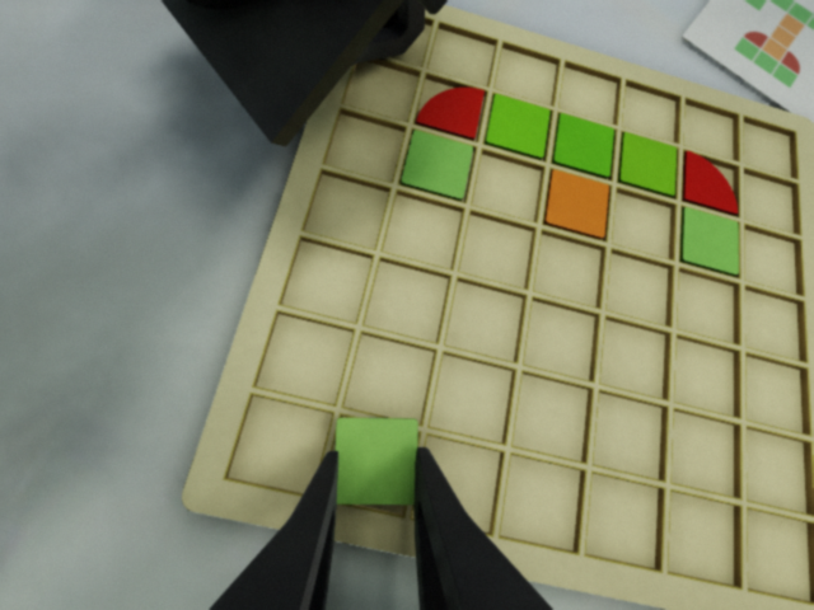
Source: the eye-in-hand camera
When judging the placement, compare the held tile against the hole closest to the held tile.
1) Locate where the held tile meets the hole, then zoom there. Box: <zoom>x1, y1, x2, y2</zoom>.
<zoom>260, 350, 470, 560</zoom>
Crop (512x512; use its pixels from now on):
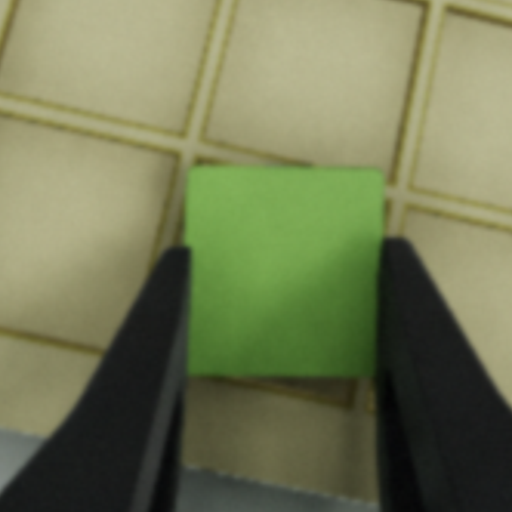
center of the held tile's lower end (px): [284, 266]
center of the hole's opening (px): [272, 279]
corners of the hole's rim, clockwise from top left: [197, 158], [389, 202], [349, 404], [146, 361]
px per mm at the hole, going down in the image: 8.0
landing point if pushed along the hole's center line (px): [280, 264]
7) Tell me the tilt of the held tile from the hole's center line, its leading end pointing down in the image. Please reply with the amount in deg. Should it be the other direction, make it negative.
-5
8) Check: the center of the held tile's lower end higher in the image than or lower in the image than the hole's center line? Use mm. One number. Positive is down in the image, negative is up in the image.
-1.9
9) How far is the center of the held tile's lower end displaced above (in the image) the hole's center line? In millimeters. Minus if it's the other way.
1.9
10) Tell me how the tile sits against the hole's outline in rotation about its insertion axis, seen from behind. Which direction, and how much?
Counterclockwise, 12 degrees
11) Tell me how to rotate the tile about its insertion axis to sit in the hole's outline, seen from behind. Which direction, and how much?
Clockwise, 12 degrees
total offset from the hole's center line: 2.1 mm
